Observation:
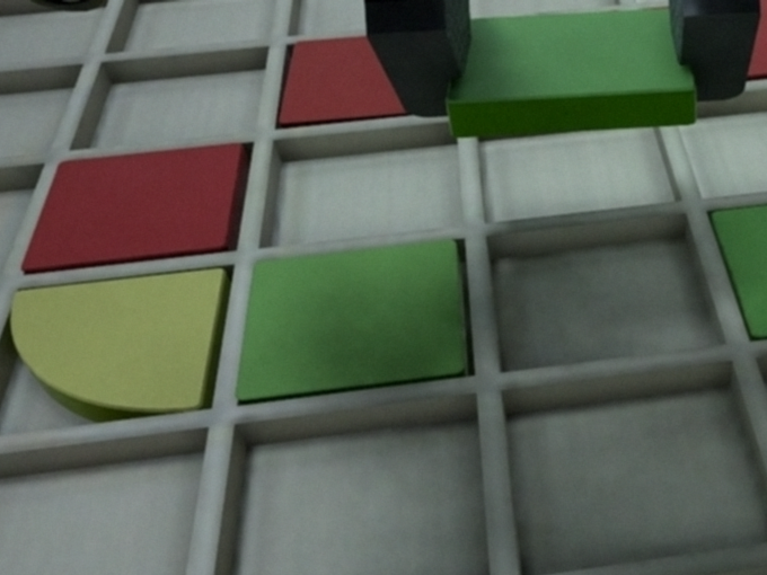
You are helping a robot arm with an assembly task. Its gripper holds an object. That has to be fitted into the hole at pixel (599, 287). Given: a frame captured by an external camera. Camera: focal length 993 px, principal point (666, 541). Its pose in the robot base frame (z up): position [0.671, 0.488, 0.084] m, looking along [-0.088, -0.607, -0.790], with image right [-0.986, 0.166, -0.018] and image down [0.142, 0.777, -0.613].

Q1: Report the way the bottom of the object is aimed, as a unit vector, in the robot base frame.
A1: [0.01, 0.13, -0.99]
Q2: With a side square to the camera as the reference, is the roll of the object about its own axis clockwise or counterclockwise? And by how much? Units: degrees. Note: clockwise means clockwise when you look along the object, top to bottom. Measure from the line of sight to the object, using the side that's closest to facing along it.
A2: Clockwise, 1.7°
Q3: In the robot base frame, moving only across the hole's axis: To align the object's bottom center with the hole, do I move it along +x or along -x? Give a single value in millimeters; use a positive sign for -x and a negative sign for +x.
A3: 0.2
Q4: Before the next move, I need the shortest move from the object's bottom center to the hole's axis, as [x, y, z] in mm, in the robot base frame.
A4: [-0.2, 10.4, 0.0]
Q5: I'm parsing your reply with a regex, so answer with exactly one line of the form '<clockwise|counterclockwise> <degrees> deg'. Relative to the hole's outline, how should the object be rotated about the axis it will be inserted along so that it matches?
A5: counterclockwise 5.4 deg
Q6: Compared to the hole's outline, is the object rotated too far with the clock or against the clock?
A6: with
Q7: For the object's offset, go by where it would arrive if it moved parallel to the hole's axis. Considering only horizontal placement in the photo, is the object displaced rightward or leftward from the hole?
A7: It's displaced leftward.
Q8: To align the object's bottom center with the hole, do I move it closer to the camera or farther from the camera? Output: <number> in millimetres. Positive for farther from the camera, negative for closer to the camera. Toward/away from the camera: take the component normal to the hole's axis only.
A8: -10.4
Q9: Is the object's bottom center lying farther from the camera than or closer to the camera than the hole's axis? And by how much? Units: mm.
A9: Farther, 10.4 mm
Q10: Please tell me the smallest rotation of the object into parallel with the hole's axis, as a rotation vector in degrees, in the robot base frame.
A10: [-7, 1, 0]
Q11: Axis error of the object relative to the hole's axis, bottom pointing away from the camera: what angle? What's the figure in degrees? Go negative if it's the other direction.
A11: -7.4
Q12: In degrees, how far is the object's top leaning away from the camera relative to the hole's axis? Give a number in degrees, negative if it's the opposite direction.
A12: 7.4
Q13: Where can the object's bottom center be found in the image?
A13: (574, 85)
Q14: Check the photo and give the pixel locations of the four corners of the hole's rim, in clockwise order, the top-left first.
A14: (485, 235), (686, 212), (727, 344), (498, 373)
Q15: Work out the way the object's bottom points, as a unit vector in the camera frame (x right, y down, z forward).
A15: [0.03, 0.71, 0.70]
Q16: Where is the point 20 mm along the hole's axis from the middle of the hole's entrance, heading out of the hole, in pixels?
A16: (586, 135)
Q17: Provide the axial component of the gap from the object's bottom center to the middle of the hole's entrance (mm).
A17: 20.2 mm
